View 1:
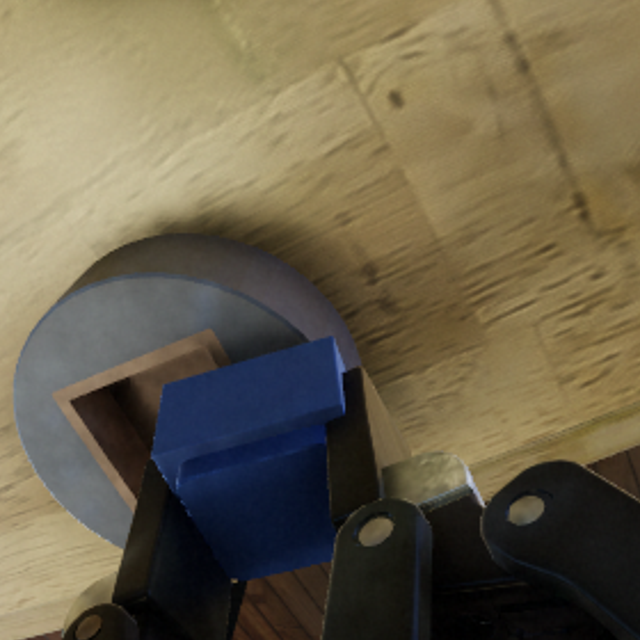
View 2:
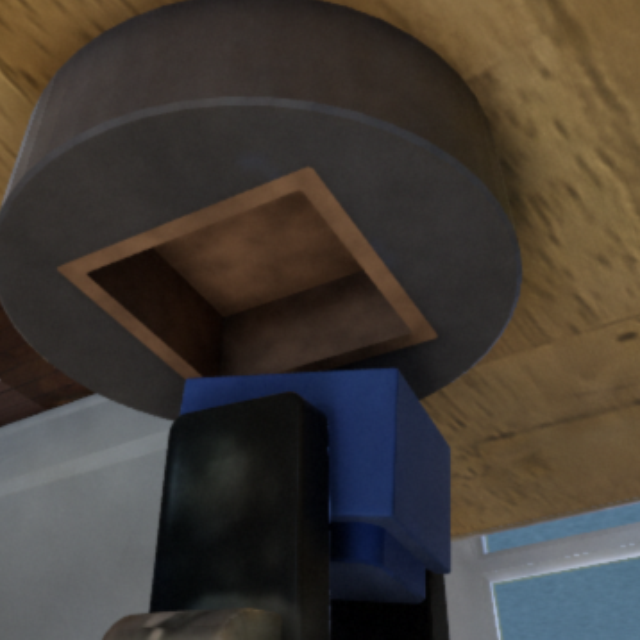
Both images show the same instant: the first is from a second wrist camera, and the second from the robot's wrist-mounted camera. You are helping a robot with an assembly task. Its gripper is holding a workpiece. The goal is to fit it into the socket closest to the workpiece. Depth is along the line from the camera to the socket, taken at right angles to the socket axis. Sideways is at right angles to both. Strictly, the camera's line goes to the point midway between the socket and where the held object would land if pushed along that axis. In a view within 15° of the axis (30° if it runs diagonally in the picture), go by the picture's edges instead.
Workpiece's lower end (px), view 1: (275, 426)
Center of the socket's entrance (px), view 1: (175, 441)
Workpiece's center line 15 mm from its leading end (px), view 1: (276, 482)
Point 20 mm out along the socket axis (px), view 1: (146, 503)
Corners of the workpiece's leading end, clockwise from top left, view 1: (161, 384), (332, 334), (379, 464), (226, 504)
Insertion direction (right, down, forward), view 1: [0.13, -0.49, 0.86]
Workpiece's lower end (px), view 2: (323, 413)
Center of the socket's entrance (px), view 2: (253, 303)
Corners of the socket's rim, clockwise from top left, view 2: (85, 273), (300, 189), (412, 332), (218, 390)
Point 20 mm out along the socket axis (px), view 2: (247, 433)
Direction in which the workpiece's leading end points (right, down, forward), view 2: [0.12, -0.83, 0.54]
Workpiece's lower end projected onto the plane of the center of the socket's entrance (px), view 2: (322, 385)
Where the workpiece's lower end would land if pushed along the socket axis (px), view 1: (279, 411)
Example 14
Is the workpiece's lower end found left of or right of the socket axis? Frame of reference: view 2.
Right
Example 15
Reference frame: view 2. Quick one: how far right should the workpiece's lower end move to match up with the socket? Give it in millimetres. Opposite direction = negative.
-10
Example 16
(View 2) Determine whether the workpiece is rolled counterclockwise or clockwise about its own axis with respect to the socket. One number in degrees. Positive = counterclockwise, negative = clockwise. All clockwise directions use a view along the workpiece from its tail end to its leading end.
-9
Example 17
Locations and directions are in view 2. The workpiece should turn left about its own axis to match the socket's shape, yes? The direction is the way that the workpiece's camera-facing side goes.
Yes
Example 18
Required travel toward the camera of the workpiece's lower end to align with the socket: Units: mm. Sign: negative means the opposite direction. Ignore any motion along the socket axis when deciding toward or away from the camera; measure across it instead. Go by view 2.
21
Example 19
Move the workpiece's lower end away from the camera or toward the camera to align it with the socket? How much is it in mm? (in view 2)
Toward, 21 mm
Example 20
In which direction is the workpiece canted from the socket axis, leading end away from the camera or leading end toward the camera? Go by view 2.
Toward
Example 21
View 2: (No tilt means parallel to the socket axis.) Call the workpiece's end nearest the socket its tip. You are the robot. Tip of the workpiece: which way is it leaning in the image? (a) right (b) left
a
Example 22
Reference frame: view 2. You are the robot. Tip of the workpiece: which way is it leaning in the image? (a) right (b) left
a
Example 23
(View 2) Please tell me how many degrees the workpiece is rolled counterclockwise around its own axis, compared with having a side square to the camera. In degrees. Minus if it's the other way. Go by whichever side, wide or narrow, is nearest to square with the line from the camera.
21
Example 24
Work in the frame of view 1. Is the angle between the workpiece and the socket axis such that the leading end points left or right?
Left
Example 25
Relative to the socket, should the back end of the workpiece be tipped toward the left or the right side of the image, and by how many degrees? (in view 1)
Toward the left side, 12 degrees
